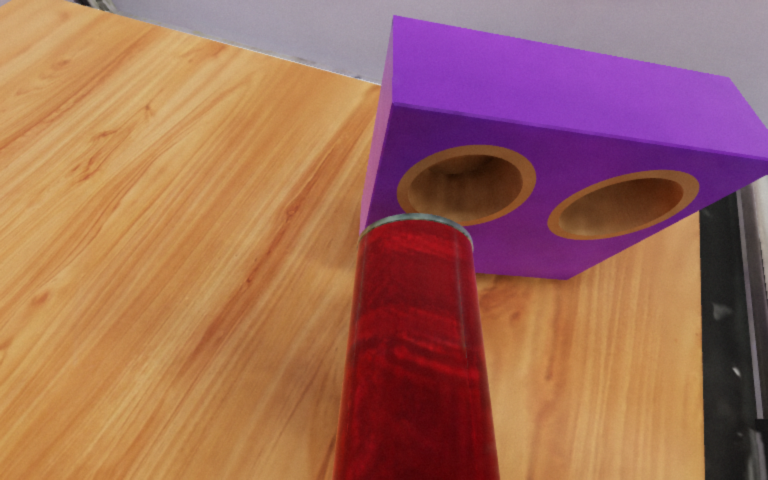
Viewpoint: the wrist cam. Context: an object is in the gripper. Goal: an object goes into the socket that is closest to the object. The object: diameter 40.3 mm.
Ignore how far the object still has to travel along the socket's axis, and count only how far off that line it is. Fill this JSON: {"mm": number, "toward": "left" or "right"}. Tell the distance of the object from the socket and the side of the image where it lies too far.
{"mm": 19.0, "toward": "left"}
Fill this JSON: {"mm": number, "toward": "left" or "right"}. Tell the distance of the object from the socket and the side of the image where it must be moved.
{"mm": 19.0, "toward": "right"}
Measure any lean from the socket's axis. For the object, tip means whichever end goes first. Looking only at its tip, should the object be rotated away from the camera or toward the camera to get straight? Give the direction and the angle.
Toward the camera, 6°
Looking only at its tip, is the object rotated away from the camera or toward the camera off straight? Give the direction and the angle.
Away from the camera, 6°
